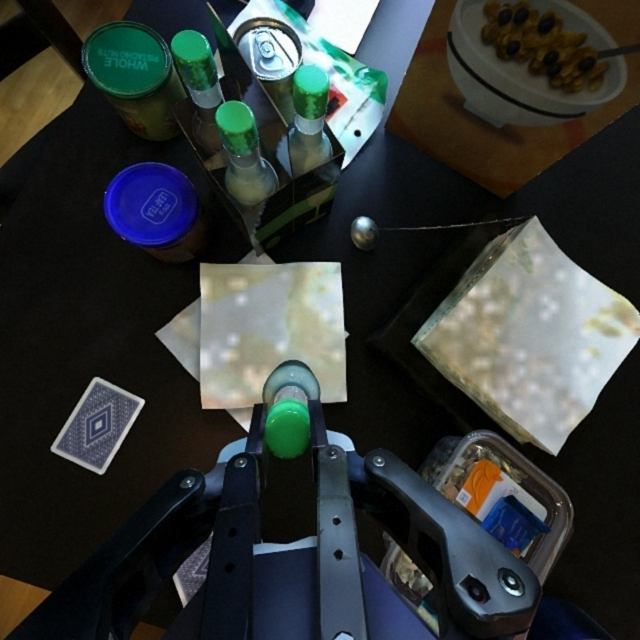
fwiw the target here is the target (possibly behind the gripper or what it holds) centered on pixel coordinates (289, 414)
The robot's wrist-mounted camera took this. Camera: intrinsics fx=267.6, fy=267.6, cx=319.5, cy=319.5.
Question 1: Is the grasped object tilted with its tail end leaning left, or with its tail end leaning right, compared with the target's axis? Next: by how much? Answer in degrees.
1 deg left
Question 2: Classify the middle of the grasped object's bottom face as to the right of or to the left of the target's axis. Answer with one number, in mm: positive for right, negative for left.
0.0
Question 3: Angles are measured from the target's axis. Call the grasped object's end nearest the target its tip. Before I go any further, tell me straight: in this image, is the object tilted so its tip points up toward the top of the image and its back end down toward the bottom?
Yes
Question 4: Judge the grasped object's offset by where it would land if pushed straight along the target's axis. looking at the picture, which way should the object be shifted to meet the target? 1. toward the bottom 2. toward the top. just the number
2
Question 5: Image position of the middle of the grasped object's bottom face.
(289, 419)
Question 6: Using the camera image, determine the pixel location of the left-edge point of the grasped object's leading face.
(267, 420)
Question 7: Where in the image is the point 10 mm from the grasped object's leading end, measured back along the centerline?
(288, 427)
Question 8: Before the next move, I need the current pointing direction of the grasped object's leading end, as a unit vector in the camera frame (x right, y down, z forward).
[-0.08, -0.03, 1.00]
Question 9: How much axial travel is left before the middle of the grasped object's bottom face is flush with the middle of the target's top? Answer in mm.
Unclear from nearly end-on: roughly 0 to 5 mm. A look from the side would help.
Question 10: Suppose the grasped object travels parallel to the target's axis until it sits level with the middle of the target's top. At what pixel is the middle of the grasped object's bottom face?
(289, 418)
